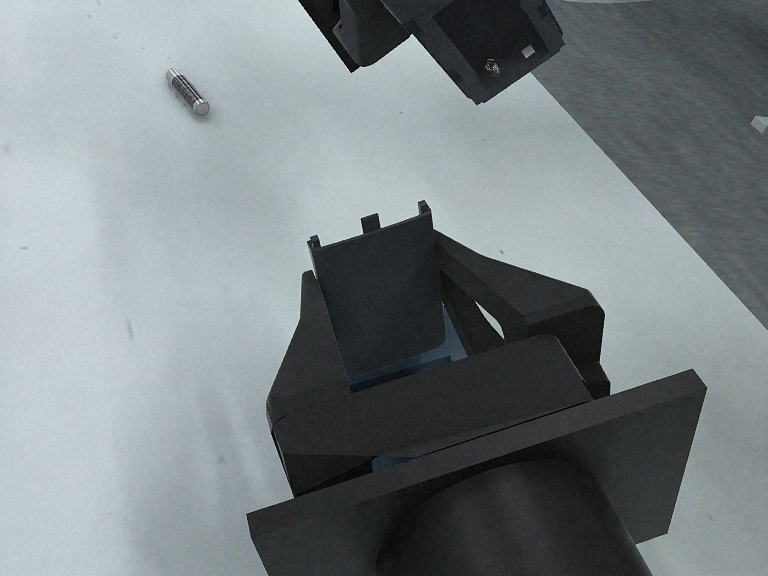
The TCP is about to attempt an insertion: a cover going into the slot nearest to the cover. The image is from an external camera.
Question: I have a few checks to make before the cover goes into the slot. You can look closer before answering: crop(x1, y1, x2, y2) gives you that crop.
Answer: crop(270, 170, 540, 440)
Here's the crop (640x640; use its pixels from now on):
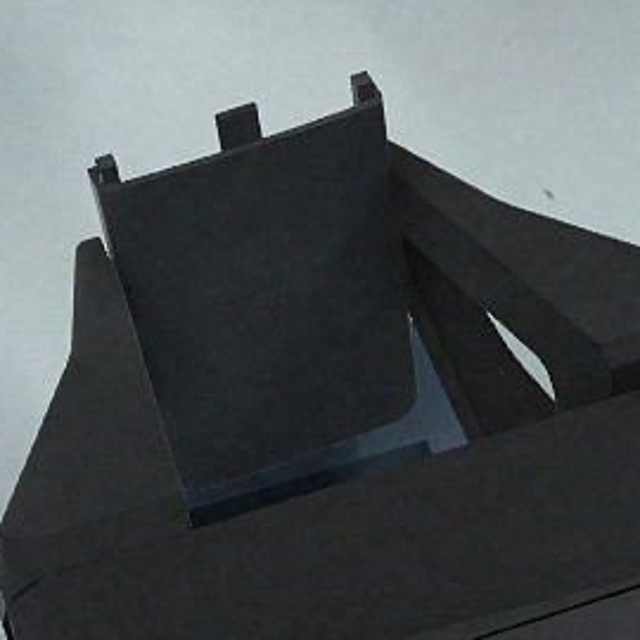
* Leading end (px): (296, 447)
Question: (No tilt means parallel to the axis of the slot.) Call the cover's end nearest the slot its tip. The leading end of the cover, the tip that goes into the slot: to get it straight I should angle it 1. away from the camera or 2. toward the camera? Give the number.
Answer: 1
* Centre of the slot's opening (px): (314, 494)
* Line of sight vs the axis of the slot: 31°
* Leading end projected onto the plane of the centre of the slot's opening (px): (294, 489)
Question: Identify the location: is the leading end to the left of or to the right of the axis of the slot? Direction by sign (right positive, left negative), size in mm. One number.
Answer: -3.0
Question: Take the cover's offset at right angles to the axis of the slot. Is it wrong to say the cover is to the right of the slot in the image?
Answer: Yes
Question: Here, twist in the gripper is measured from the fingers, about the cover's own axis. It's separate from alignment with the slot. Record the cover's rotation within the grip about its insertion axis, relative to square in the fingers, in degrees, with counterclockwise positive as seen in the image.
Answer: +2°
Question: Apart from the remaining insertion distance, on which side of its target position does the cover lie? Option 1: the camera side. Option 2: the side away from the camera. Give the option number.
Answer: 2
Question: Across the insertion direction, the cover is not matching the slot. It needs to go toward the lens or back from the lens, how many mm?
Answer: Toward the lens, 0.6 mm.
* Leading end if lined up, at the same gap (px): (317, 452)
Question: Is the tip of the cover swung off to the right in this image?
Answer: Yes.
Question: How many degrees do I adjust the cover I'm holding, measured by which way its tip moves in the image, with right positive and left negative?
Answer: -9°
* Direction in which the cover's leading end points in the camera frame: [0.14, 0.73, 0.67]
